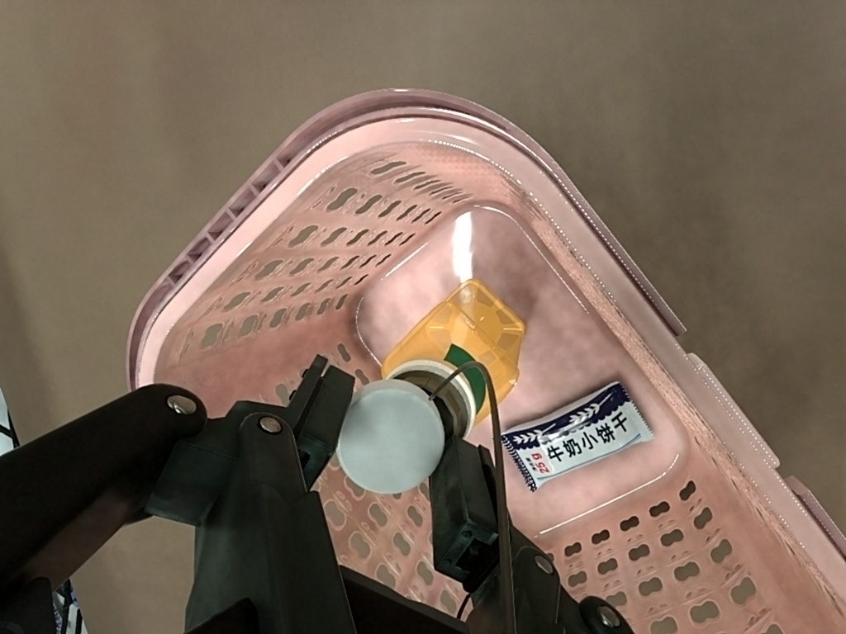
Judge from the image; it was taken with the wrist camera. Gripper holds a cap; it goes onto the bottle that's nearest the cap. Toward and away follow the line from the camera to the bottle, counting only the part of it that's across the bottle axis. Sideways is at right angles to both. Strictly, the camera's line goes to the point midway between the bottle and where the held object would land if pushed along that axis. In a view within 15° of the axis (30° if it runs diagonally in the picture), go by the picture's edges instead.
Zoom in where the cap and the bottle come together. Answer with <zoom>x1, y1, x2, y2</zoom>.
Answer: <zoom>320, 320, 520, 520</zoom>
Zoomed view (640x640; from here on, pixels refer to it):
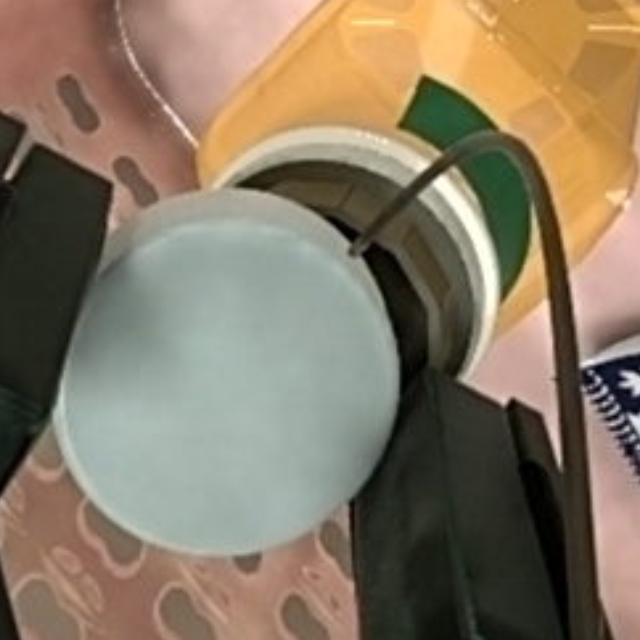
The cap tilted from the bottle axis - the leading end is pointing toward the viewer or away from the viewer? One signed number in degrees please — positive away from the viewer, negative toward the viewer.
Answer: +18
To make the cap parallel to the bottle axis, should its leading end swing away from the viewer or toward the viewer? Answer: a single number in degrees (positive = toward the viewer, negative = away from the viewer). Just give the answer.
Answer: +18
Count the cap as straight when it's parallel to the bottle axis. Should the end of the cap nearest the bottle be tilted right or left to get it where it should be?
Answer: right
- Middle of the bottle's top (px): (308, 330)
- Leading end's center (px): (222, 351)
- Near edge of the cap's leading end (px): (300, 204)
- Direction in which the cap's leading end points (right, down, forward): [-0.13, -0.09, 0.99]
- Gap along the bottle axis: 10 mm
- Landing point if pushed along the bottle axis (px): (247, 315)
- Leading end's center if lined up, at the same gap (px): (286, 368)
